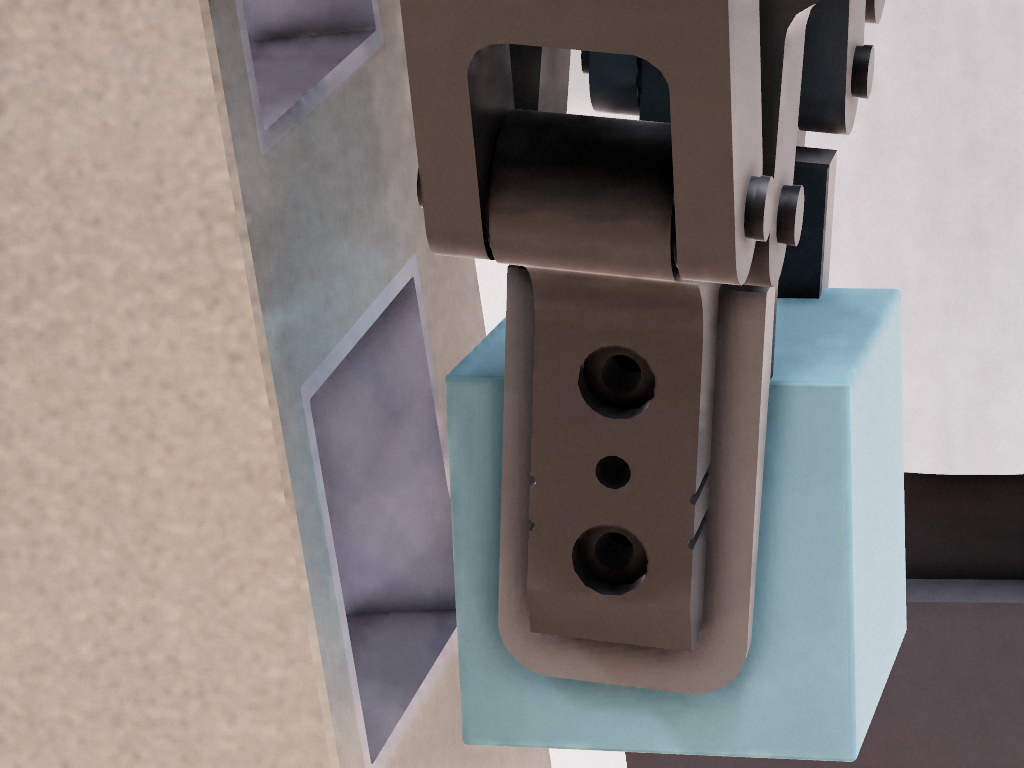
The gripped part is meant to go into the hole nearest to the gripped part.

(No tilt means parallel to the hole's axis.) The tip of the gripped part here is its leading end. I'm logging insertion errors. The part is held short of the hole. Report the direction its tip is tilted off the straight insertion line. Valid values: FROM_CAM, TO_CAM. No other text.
TO_CAM
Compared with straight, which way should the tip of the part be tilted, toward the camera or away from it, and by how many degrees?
Away from the camera, 2°
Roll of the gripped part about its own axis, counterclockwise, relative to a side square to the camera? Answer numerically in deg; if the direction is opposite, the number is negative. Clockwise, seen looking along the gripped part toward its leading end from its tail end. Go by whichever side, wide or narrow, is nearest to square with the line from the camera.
+17
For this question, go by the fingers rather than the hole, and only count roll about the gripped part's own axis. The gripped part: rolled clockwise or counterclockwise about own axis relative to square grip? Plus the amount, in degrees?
Clockwise, 5°
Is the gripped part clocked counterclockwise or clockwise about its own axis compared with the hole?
Clockwise
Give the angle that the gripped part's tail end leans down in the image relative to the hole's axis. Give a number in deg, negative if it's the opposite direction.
+5
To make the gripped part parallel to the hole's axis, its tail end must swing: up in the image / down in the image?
Up
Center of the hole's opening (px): (393, 511)
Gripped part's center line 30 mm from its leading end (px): (820, 514)
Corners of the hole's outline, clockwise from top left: (414, 274), (467, 609), (371, 766), (309, 399)
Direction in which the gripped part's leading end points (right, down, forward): [-0.97, -0.02, 0.23]
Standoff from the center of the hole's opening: 10.2 mm
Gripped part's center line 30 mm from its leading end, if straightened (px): (818, 488)
